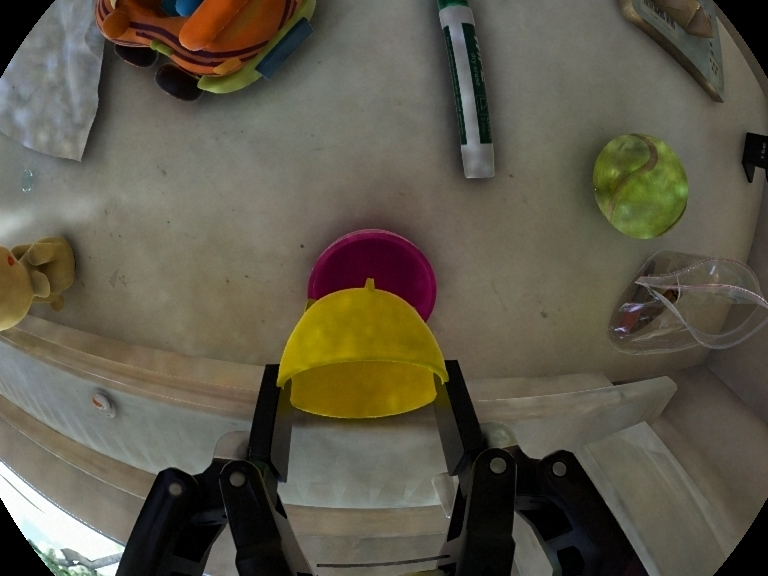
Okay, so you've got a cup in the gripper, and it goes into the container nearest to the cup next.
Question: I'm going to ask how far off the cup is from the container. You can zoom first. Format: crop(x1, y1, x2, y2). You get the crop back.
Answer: crop(230, 170, 510, 450)
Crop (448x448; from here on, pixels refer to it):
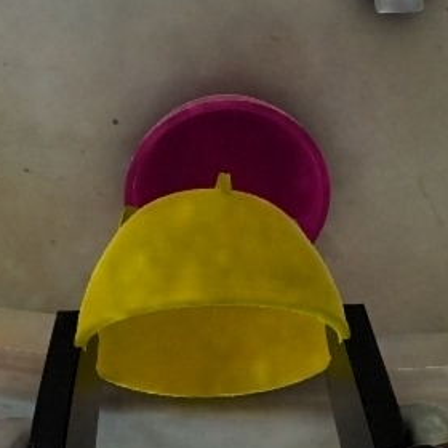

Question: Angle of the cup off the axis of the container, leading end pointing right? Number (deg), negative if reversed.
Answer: 2

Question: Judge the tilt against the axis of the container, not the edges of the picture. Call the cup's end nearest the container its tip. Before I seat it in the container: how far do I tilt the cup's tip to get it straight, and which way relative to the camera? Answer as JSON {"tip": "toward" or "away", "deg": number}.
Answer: {"tip": "away", "deg": 25}
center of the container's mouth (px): [228, 204]
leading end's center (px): [207, 231]
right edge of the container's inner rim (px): [323, 195]
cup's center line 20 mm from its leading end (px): [210, 302]
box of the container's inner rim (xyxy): [130, 109, 323, 283]
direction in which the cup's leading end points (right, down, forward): [-0.08, -0.76, 0.64]
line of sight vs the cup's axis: 55 degrees
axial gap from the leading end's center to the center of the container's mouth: 15 mm
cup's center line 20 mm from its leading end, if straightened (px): [210, 276]
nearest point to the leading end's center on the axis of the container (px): [232, 230]
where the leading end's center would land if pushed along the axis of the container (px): [206, 204]
